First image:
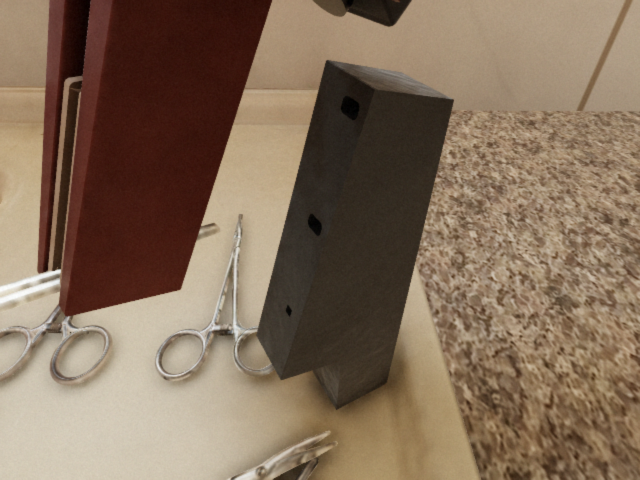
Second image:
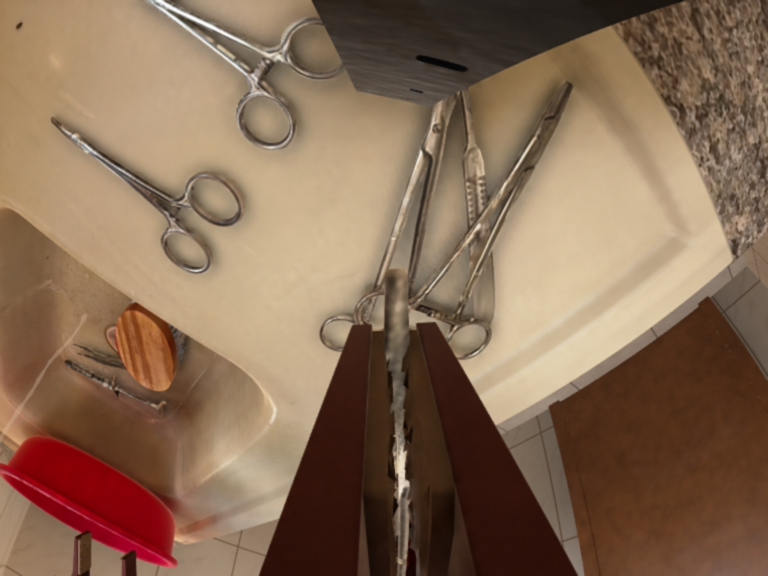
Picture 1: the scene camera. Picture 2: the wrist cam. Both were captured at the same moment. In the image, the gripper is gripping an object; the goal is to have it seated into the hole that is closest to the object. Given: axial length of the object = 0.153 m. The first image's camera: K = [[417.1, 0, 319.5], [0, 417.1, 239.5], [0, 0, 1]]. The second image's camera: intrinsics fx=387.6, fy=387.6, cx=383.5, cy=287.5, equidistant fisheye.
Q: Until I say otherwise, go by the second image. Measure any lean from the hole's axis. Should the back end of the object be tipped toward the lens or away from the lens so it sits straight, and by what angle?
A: Toward the lens, 7°

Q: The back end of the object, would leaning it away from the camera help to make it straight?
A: No

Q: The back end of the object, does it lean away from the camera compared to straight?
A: Yes

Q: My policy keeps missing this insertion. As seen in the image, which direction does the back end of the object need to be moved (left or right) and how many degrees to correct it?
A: Left, 13 degrees

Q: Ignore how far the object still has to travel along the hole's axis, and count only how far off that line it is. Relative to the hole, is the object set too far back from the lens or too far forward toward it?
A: Too far forward toward the lens, 2.2 mm.

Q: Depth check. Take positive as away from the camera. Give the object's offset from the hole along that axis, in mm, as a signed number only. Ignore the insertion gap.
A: -2.2
